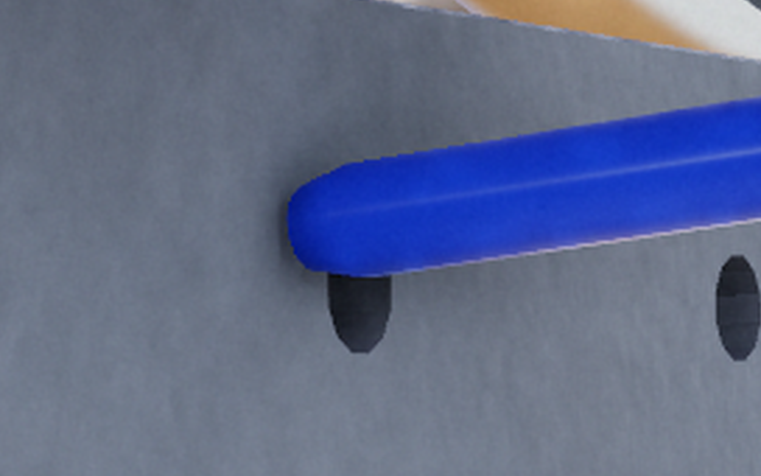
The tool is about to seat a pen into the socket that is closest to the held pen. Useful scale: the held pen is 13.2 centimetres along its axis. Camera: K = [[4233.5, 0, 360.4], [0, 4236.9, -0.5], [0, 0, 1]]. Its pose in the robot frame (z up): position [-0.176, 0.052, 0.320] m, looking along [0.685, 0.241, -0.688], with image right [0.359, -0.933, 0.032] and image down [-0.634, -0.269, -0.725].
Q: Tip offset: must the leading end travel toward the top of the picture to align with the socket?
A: no
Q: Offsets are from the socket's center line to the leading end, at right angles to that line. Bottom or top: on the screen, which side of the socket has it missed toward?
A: top
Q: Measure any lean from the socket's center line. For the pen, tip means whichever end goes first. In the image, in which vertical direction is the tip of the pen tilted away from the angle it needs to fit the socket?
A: Down
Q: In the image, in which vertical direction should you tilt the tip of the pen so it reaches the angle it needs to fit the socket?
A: Up
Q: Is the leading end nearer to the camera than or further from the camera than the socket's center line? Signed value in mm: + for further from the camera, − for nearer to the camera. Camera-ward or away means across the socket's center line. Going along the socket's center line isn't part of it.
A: -8.0
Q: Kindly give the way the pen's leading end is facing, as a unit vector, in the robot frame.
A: [-0.05, 0.87, -0.49]
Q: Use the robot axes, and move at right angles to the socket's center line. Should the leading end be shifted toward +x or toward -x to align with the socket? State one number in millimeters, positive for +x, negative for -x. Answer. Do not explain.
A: +3.0
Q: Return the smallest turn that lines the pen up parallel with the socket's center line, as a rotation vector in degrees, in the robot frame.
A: [5, -1, -3]
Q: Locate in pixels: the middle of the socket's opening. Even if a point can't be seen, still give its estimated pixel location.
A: x=360, y=291
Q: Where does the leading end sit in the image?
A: x=310, y=228
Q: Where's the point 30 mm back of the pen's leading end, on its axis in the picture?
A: x=697, y=168
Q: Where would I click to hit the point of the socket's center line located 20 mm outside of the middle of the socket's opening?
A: x=613, y=285
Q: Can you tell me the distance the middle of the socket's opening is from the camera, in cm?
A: 29.8 cm
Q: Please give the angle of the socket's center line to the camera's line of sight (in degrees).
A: 59 degrees
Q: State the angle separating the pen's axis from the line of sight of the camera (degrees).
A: 58 degrees
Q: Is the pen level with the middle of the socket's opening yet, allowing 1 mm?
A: yes
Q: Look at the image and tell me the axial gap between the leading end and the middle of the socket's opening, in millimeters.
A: 1.0 mm
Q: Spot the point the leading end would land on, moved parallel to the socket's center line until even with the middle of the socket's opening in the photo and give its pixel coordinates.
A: x=298, y=228
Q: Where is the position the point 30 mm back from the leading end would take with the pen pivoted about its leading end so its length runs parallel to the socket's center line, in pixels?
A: x=705, y=213
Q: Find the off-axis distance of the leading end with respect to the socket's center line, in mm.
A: 9.2 mm
